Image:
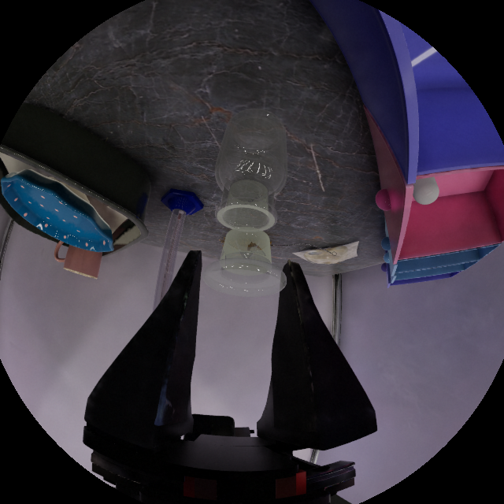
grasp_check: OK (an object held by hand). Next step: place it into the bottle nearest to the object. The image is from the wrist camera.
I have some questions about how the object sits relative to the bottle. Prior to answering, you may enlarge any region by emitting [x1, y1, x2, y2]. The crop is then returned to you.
[190, 170, 330, 310]
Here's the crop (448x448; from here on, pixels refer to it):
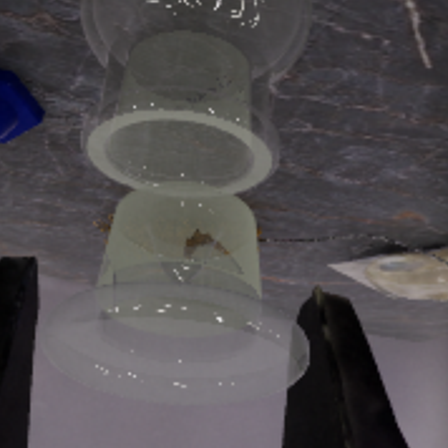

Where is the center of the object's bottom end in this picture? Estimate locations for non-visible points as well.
(185, 224)

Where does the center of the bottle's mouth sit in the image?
(178, 159)

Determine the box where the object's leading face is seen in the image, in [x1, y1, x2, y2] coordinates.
[114, 180, 256, 260]

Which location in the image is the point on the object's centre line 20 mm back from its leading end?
(174, 342)

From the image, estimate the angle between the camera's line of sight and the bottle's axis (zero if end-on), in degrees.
63°

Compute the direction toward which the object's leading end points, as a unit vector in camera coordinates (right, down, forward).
[0.06, -0.86, 0.50]

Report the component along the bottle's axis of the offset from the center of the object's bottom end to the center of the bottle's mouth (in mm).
12.9 mm

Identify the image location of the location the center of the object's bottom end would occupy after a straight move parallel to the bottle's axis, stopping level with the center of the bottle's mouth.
(191, 152)

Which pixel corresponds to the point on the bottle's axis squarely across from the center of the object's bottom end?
(171, 229)

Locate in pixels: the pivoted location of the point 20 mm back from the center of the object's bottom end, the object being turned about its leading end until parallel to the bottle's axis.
(173, 349)

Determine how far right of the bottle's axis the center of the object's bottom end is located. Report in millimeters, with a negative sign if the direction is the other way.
2.1

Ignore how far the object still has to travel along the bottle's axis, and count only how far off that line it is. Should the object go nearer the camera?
No

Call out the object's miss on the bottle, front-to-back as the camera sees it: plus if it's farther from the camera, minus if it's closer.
-2.8 mm

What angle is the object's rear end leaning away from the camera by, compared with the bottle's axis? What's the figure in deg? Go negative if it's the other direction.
-12

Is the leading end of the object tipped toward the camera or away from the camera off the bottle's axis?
away
